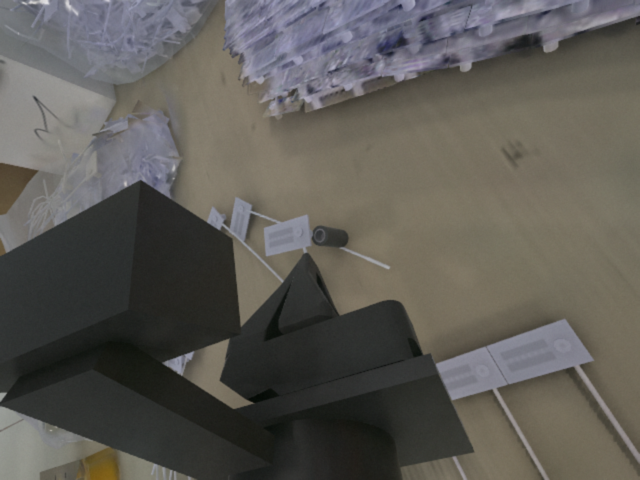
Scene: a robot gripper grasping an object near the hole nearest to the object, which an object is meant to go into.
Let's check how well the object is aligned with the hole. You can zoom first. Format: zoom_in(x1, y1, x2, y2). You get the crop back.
zoom_in(250, 180, 350, 280)
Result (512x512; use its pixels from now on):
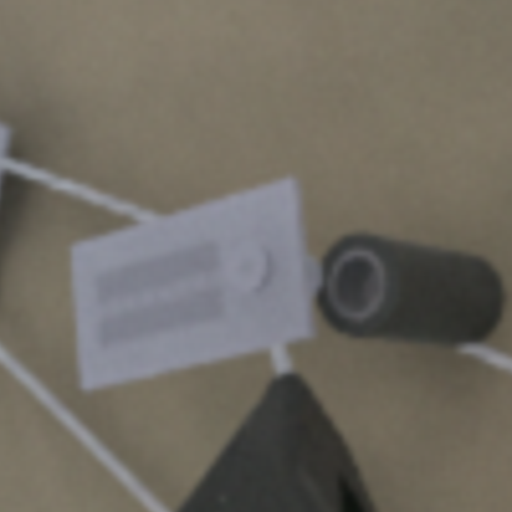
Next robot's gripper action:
It's lined up and straight, so slide it straight in.
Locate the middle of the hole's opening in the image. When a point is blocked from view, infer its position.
(356, 284)
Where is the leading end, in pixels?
(303, 278)
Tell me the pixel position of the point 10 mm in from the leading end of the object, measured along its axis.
(255, 269)
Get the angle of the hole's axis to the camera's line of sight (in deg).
35.4 degrees
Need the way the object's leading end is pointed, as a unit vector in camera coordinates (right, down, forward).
[0.57, 0.10, 0.82]
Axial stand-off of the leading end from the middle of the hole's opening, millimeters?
11 mm
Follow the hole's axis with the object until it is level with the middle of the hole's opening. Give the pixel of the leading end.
(353, 286)
